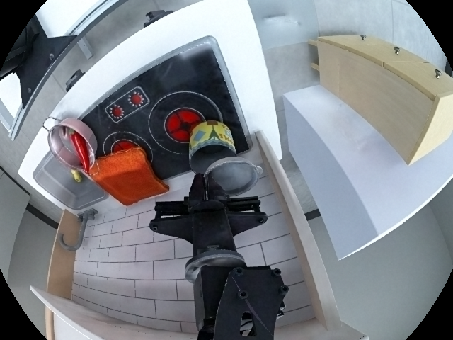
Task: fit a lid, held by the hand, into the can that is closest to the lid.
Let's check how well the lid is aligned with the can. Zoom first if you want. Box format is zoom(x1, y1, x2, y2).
zoom(170, 100, 290, 220)
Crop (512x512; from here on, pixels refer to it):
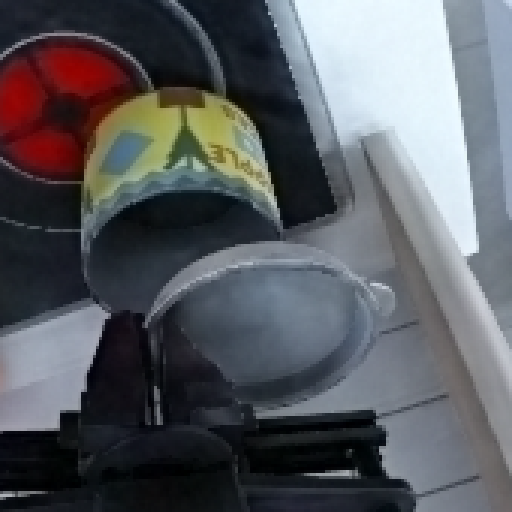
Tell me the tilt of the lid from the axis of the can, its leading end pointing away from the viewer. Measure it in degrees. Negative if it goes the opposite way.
-1
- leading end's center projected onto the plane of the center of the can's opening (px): (242, 244)
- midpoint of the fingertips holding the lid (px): (148, 349)
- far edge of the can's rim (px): (197, 327)
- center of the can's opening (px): (185, 265)
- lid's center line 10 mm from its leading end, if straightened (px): (261, 346)
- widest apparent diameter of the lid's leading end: 214 px
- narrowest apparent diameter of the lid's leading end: 135 px
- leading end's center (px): (256, 318)
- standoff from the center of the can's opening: 28.8 mm
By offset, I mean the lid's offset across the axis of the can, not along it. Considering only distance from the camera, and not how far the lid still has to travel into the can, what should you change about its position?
Move it farther from the camera
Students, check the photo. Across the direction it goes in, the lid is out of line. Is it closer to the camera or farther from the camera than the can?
Closer
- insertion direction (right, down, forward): [-0.13, -0.74, 0.66]
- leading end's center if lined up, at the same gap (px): (193, 339)
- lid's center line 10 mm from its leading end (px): (262, 347)
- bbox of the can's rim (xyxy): [87, 190, 280, 328]
